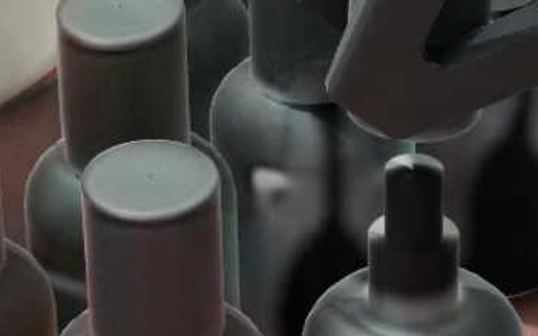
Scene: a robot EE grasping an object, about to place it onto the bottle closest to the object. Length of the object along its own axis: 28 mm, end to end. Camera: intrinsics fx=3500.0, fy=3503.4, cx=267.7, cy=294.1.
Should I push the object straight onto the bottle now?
Not yet. Tilt the object's tail end 3° to the left, pivoting on its leading end. Then push it straight on.
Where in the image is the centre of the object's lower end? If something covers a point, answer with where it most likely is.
(412, 106)
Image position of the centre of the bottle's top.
(413, 169)
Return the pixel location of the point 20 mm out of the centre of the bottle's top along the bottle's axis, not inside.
(414, 57)
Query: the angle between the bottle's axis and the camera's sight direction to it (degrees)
56
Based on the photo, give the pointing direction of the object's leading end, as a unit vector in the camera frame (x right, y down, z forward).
[-0.04, 0.82, 0.57]
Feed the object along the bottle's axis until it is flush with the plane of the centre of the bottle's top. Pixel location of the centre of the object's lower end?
(412, 171)
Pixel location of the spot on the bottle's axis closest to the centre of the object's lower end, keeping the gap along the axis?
(414, 105)
